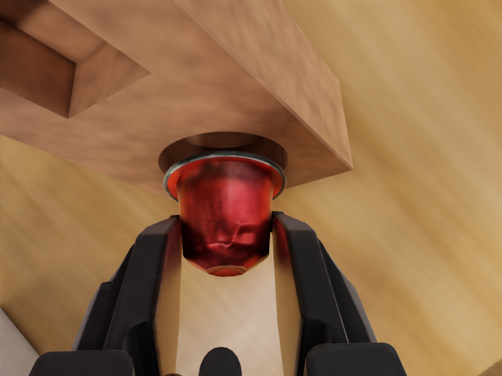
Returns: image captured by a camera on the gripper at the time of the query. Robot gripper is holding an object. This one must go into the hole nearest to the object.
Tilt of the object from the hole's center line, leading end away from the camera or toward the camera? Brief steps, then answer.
If it were straight, the object would be seen about 67° from end-on
It's seen about 61° from end-on
Its rear end leans 67 - 61 = 6° toward the camera, so its leading end points away from the camera
So: Away
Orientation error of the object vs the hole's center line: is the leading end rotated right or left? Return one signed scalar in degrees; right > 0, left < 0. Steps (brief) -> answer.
Leading end at (225, 182)
20 mm back along its center line: (226, 245)
If it were straight, that would be at (227, 247)
The difference has a component of 0.7 px left
At about 3.53 px/mm, that's 0.7 / 3.53 = 0.2 mm
Its rear end leans asin(0.2 / 20) = 1° that way, so its leading end points right
So: 1
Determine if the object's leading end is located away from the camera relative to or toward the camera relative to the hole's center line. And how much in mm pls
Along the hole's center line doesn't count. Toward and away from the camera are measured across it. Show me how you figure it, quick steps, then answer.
Leading end at (225, 182), hole at (224, 164)
Gap along the axis ≈ 4.6 mm
Pushed straight in, it lands at (225, 169)
Its miss has a component of 4.7 px away from the camera
Scale that way ≈ 1.41 px/mm
Offset = 4.7 / 1.41 = 3.3 mm
So: Away, 3.3 mm
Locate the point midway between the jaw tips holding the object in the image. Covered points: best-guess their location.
(226, 221)
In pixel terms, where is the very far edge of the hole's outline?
(224, 189)
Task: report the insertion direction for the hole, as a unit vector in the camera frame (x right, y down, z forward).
[-0.05, -0.92, 0.38]
